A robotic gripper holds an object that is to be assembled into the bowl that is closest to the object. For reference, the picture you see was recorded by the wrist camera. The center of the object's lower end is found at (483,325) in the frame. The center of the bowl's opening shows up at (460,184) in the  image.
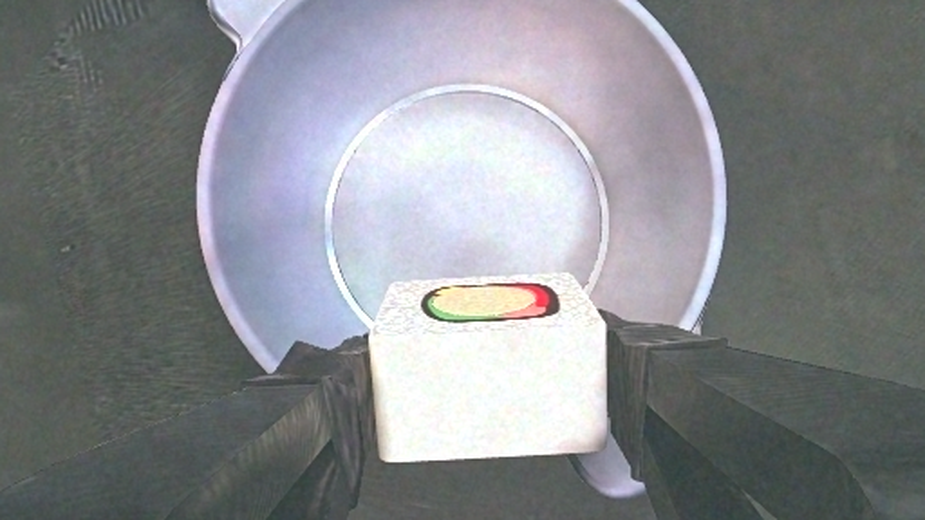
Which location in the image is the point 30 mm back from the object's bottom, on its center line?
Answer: (489,380)
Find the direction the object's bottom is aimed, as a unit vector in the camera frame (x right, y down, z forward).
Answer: [0.00, -0.22, 0.98]
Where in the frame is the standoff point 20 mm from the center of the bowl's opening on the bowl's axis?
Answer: (457,161)
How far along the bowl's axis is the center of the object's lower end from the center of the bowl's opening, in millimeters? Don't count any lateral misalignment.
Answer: Can't tell exactly when looking along the axis: roughly 4 to 20 mm. A side view would help.
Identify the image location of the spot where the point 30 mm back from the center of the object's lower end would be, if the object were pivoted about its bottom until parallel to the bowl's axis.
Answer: (484,322)
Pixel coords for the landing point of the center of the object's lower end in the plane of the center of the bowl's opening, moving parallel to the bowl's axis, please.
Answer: (483,325)
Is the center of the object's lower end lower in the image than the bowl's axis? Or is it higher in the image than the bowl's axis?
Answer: Lower
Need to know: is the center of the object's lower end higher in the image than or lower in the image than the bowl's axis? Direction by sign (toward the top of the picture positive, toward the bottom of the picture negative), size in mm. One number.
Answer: -31.6
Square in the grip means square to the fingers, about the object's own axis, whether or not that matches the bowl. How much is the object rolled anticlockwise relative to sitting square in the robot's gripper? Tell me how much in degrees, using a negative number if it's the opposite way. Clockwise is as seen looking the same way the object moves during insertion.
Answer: -1
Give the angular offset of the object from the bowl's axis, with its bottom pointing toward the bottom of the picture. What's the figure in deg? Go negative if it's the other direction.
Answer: -19
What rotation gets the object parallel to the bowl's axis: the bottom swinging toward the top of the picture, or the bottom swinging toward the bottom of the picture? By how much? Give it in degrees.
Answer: Down, 19 degrees
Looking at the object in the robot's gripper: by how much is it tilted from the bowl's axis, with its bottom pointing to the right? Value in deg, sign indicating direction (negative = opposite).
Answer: -1
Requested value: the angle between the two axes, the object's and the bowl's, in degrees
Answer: 19 degrees
